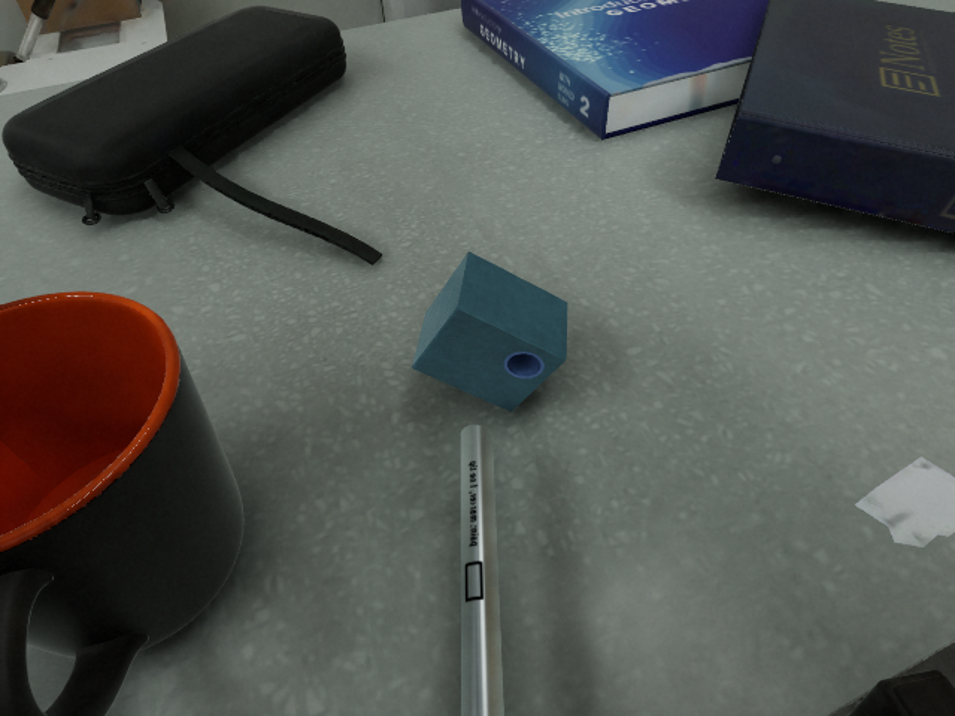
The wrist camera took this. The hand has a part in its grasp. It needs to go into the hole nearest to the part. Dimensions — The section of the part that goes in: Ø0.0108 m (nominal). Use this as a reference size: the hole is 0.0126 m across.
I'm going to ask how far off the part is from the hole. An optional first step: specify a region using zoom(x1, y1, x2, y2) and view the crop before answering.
zoom(350, 270, 610, 530)
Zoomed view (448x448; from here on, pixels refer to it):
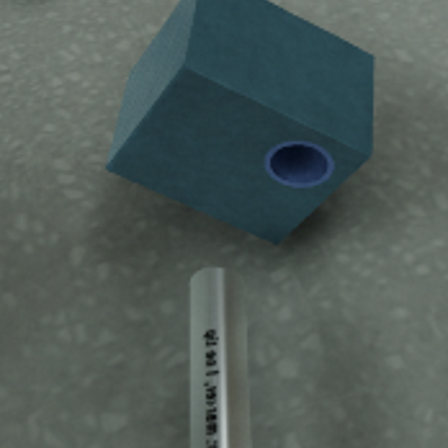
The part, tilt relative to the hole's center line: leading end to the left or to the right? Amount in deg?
Left, 8 deg
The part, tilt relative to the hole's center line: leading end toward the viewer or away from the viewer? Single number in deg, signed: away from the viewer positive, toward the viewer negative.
0
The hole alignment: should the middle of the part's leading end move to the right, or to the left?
Right
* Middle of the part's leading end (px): (216, 278)
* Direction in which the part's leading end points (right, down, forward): [-0.02, -0.75, 0.67]
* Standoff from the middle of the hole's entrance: 33 mm
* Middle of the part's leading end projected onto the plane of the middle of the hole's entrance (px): (234, 155)
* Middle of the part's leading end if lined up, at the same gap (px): (288, 288)
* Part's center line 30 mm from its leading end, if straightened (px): (197, 415)
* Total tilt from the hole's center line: 8 deg
